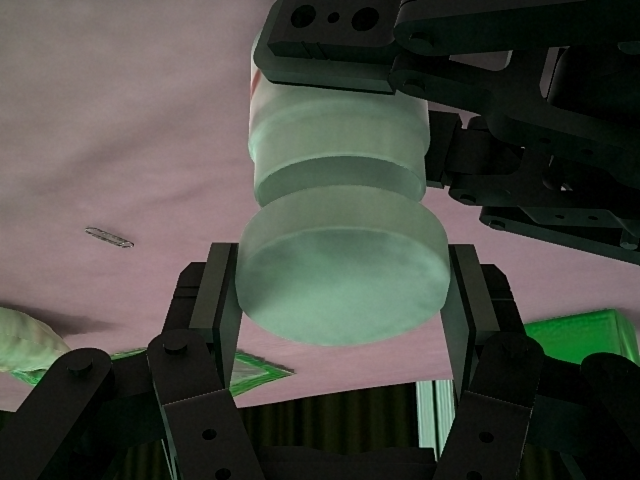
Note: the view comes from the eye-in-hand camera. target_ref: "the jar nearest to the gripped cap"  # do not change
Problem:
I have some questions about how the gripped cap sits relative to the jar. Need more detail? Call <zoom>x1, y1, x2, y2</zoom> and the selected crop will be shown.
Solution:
<zoom>210, 90, 550, 430</zoom>
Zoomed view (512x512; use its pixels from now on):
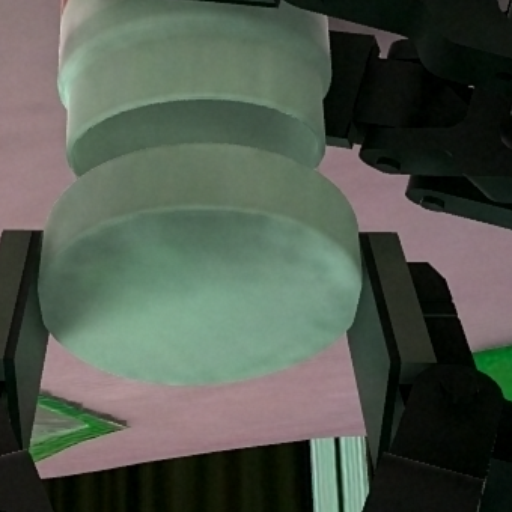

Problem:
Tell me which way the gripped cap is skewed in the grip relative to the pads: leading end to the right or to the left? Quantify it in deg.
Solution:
0.6° left

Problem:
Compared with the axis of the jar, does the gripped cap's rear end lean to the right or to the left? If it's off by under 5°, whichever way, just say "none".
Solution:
none

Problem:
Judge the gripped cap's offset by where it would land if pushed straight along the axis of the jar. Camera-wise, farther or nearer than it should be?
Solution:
Farther

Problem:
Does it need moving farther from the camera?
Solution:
No.

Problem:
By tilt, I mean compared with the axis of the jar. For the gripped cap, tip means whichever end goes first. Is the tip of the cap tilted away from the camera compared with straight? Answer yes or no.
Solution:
yes
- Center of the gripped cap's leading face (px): (200, 242)
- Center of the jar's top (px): (196, 159)
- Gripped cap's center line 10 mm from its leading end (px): (201, 290)
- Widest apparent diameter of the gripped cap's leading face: 314 px
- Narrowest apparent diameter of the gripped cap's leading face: 185 px
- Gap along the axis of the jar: 14.9 mm
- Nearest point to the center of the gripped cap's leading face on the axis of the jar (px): (199, 237)
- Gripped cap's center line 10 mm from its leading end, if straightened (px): (201, 297)
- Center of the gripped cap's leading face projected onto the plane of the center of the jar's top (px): (198, 164)
